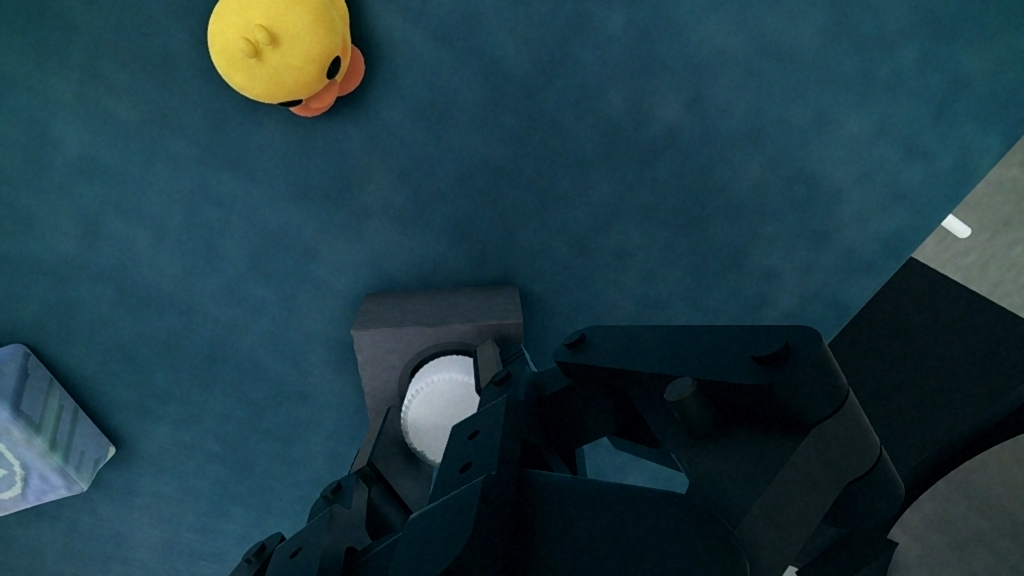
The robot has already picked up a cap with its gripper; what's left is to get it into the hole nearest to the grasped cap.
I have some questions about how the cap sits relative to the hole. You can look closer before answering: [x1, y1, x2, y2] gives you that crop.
[350, 310, 520, 480]
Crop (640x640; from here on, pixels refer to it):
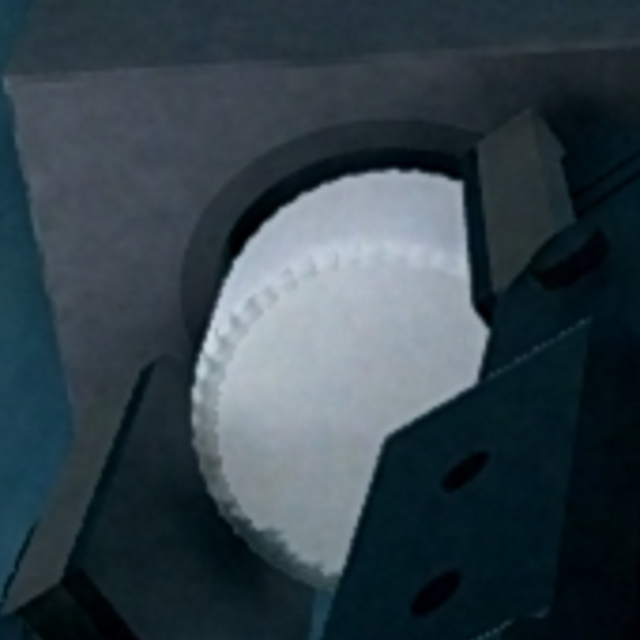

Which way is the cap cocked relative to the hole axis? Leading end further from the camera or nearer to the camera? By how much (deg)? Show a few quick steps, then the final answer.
Leading end at [395, 342]
10 mm back along its center line: [390, 388]
If it were straight, that would be at [390, 425]
The difference has a component of 31.7 px nearer to the camera
At about 9.99 px/mm, that's 31.7 / 9.99 = 3.2 mm
Its rear end leans asin(3.2 / 10) = 19° that way, so its leading end points further from the camera
Answer: Further, 19°

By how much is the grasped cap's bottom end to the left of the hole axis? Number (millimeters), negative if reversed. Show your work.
Leading end at [395, 342], hole at [395, 298]
Gap along the axis ≈ 5.4 mm
Pushed straight in, it lands at [397, 302]
Its miss has a component of 2.2 px to the right
Scale that way ≈ 11.8 px/mm
Offset = 2.2 / 11.8 = 0.2 mm
Answer: -0.2

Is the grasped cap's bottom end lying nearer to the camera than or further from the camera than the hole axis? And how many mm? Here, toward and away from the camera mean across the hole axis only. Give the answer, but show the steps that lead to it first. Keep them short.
Leading end at [395, 342], hole at [395, 298]
Gap along the axis ≈ 5.4 mm
Pushed straight in, it lands at [397, 302]
Its miss has a component of 3.3 px further from the camera
Scale that way ≈ 9.44 px/mm
Offset = 3.3 / 9.44 = 0.3 mm
Answer: Further, 0.3 mm

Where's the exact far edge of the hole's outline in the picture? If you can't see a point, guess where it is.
[387, 437]

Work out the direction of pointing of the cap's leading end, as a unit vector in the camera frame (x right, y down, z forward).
[-0.07, -0.15, 0.99]

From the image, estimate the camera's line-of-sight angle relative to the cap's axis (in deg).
21°

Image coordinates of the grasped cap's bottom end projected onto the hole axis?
[393, 339]
